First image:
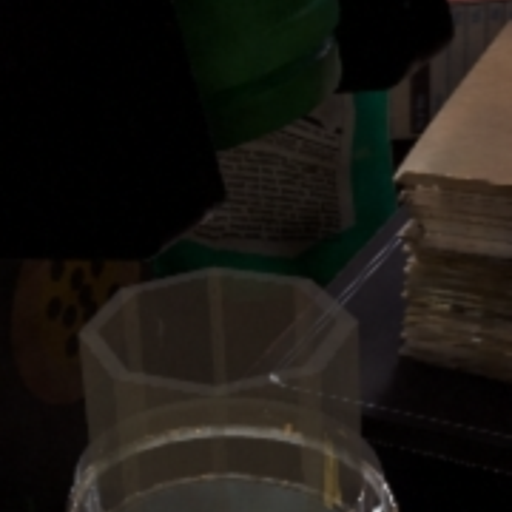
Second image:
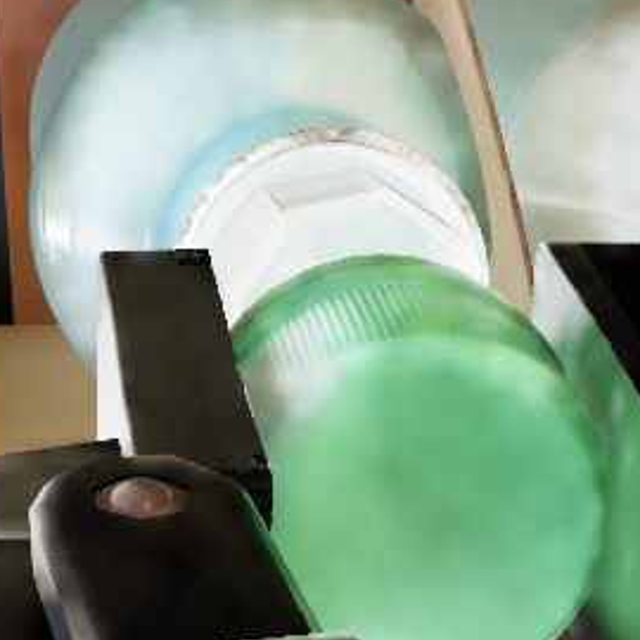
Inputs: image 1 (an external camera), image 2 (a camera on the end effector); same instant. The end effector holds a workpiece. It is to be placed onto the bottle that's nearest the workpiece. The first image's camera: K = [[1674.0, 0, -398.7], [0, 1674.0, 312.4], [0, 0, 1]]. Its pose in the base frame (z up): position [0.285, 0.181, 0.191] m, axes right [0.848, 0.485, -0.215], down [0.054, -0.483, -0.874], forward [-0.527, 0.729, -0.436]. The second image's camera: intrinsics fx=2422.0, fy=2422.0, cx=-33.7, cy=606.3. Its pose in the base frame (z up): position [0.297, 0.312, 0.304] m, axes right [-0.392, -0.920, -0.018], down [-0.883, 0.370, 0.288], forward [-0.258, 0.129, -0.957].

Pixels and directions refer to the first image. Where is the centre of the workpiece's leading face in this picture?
(168,109)

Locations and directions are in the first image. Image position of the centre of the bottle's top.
(213,327)

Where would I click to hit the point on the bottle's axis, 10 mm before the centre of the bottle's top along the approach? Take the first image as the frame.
(206,214)

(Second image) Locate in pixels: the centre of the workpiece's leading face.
(369,425)

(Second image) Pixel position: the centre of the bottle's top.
(357,325)

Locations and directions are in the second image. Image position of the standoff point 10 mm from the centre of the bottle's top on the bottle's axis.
(376,350)

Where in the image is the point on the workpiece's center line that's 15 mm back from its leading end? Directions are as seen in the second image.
(407,507)

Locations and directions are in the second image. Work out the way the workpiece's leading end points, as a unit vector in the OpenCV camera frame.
[-0.01, -0.42, 0.91]

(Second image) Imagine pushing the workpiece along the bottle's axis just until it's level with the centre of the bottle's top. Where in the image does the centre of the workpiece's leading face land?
(337,375)

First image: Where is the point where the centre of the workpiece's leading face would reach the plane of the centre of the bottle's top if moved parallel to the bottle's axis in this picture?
(183,308)

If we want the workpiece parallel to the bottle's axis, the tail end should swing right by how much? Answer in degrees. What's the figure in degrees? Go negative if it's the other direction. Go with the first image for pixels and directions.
7

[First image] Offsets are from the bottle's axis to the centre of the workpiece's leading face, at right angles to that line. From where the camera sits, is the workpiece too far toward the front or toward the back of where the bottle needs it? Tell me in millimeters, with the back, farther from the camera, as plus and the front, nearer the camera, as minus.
+3.4 mm

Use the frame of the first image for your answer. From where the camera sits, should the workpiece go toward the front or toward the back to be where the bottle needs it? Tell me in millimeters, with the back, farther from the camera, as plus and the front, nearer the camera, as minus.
-3.4 mm

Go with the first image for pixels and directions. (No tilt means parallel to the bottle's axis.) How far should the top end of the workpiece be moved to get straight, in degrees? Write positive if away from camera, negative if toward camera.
-3°

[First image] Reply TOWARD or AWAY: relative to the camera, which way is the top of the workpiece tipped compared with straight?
AWAY

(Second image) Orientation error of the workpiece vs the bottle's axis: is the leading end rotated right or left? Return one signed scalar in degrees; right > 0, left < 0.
-2

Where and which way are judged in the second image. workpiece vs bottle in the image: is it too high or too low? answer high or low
low
